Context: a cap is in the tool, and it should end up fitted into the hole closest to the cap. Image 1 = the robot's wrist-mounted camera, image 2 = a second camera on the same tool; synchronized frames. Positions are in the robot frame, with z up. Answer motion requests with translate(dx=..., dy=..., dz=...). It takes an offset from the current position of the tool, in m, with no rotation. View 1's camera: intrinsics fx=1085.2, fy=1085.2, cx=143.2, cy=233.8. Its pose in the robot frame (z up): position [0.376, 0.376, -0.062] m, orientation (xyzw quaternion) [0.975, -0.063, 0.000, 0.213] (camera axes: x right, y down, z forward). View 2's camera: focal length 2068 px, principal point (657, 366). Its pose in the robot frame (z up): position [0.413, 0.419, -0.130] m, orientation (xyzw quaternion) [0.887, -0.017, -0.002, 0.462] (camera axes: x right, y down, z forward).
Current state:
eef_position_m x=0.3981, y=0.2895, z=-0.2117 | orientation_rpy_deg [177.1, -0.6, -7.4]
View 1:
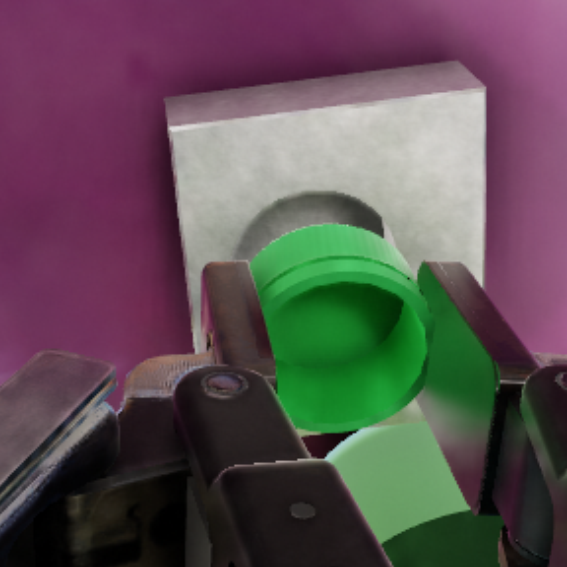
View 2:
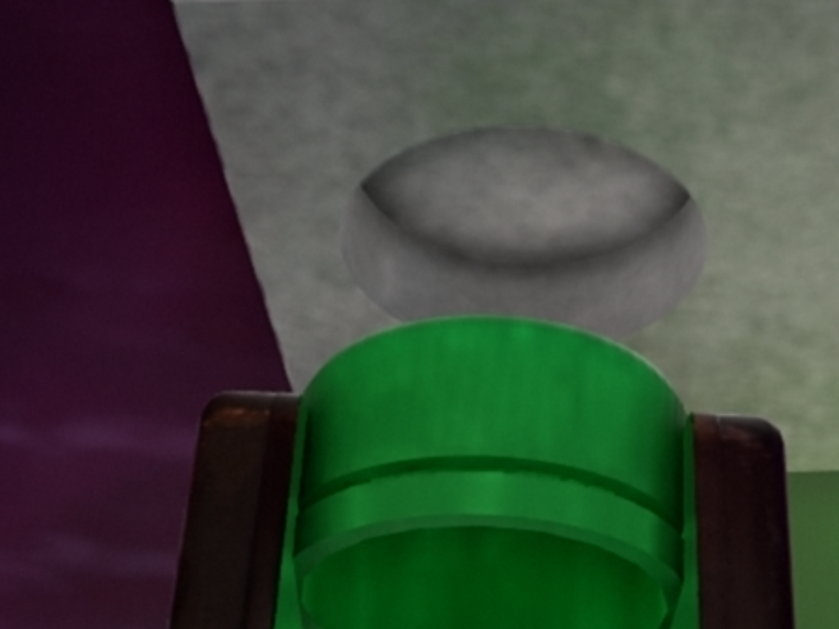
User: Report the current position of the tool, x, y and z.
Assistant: x=0.3981, y=0.2895, z=-0.2117

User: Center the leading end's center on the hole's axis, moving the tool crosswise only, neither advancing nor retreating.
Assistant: translate(dx=0.0014, dy=-0.0040, dz=0.0000)

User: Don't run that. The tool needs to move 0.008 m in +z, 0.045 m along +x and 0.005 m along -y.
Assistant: translate(dx=0.0450, dy=-0.0050, dz=0.0080)
